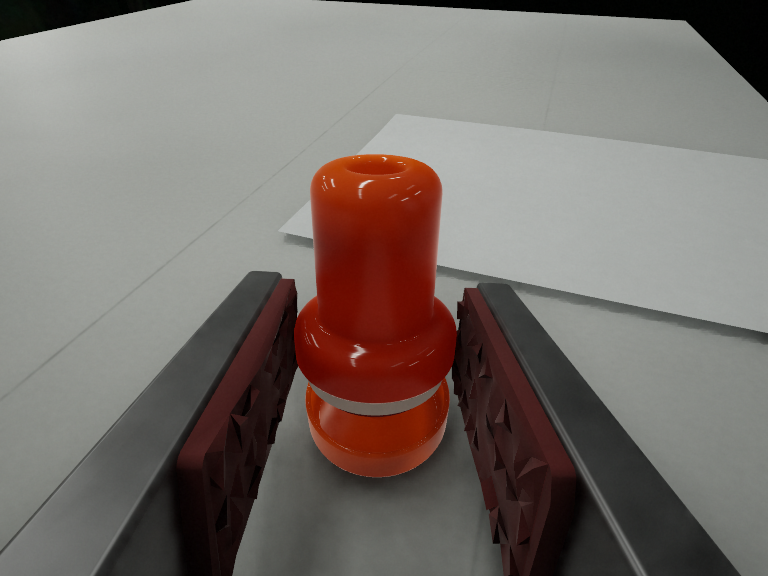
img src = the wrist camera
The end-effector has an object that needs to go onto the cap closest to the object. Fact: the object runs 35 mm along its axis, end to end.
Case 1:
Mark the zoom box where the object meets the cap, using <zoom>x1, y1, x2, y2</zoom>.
<zoom>170, 116, 630, 576</zoom>
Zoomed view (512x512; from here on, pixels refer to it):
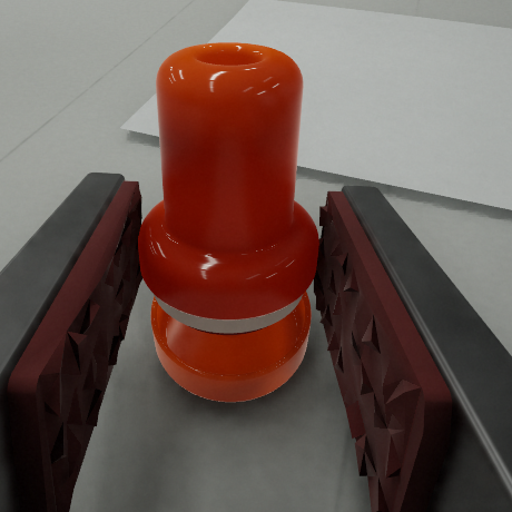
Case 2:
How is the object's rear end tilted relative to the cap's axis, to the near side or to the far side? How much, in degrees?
Far side, 10°
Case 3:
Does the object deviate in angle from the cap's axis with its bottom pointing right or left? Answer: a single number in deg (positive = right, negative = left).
-1
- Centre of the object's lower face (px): (228, 286)
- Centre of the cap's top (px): (231, 305)
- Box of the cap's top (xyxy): [150, 246, 311, 379]
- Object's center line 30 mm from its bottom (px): (229, 98)
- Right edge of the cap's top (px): (311, 303)
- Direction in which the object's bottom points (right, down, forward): [-0.01, 0.87, 0.50]
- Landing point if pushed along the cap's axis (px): (228, 303)
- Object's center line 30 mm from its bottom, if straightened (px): (226, 117)
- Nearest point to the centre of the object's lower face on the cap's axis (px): (230, 288)
